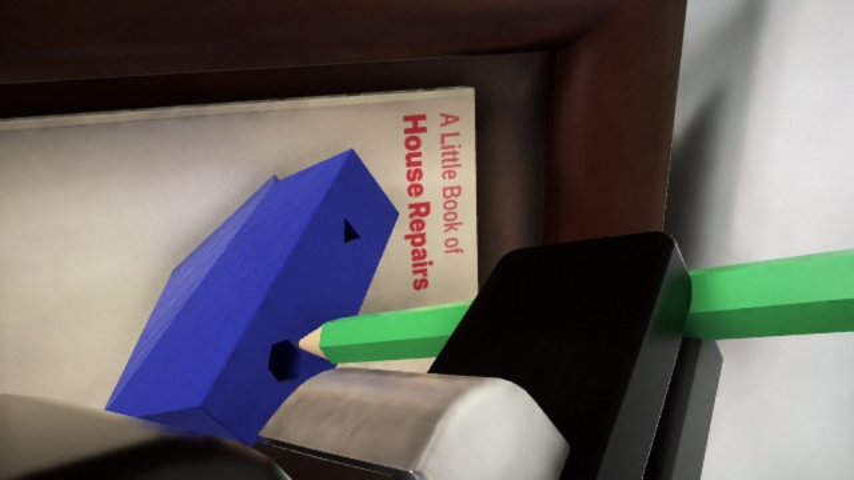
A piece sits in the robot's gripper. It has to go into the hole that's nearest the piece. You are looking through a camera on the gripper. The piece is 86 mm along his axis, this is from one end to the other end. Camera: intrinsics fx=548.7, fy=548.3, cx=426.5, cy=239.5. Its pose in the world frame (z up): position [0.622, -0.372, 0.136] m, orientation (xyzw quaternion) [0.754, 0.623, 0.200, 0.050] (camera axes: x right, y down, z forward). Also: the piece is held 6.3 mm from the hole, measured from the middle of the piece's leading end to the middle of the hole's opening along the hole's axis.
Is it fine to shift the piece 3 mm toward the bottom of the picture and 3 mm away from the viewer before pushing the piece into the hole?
No. Tilt the piece's back end 5° toward the top of the picture and 8° away from the viewer, pivoting on its leading end. Then make that move, and push it straight in.

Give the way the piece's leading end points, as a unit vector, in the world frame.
[0.28, -0.68, -0.68]

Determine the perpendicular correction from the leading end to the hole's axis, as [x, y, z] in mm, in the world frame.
[3.7, 2.0, -0.9]

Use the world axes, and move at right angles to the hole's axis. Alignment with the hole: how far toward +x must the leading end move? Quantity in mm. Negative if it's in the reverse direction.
4

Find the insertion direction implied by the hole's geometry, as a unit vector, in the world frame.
[0.29, -0.78, -0.56]
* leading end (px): (294, 344)
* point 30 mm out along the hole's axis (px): (415, 334)
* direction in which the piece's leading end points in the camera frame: [-0.77, 0.18, 0.61]
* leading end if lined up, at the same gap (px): (309, 356)
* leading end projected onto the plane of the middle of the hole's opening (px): (269, 350)
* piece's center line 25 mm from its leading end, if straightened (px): (407, 318)
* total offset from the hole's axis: 4 mm
